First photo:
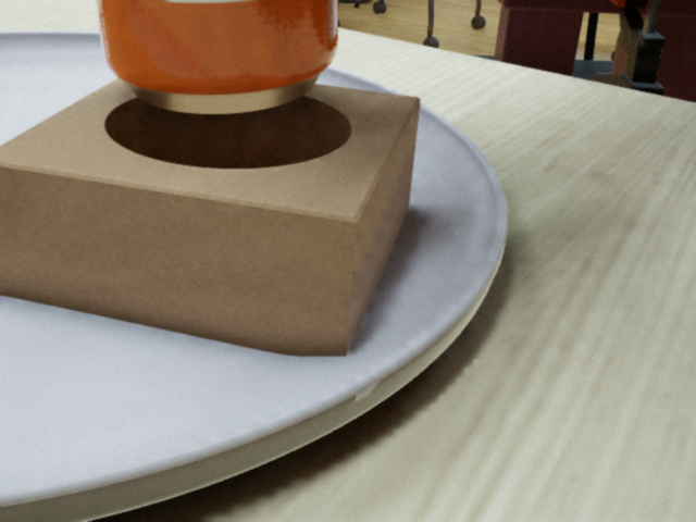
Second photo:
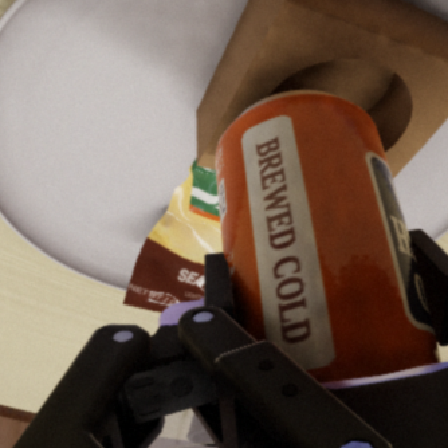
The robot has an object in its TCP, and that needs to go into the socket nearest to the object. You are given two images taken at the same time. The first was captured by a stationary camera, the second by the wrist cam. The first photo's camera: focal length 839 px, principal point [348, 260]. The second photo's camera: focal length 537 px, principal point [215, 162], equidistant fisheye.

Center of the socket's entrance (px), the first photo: [230, 122]

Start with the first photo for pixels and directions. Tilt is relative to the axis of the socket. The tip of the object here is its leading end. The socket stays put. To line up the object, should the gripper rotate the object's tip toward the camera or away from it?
Rotate the tip 2° toward the camera.

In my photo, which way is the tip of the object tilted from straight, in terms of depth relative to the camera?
Away from the camera
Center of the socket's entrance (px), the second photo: [336, 121]

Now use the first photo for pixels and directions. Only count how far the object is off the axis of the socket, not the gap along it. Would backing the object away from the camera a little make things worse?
Yes

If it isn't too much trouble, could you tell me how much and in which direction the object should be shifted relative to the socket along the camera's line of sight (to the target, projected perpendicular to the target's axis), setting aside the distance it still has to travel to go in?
16.5 mm toward the camera
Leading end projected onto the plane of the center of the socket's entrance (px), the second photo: [291, 124]
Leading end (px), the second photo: [293, 134]
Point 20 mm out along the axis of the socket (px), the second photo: [346, 163]
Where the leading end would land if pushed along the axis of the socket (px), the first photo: [224, 100]
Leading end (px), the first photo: [224, 82]

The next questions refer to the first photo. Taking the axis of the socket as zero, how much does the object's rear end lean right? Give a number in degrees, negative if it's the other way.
-4

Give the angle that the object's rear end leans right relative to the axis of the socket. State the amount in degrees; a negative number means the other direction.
-4
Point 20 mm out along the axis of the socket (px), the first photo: [230, 38]

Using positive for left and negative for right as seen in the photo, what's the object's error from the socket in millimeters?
+1.4 mm
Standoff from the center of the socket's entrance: 4.8 mm

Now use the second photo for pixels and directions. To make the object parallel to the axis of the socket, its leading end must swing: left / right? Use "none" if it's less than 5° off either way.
none

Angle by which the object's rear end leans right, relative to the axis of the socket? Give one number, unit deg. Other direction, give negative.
1

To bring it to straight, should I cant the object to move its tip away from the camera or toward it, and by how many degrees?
Tip away from the camera, 4°

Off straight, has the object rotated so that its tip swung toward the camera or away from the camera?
Toward the camera
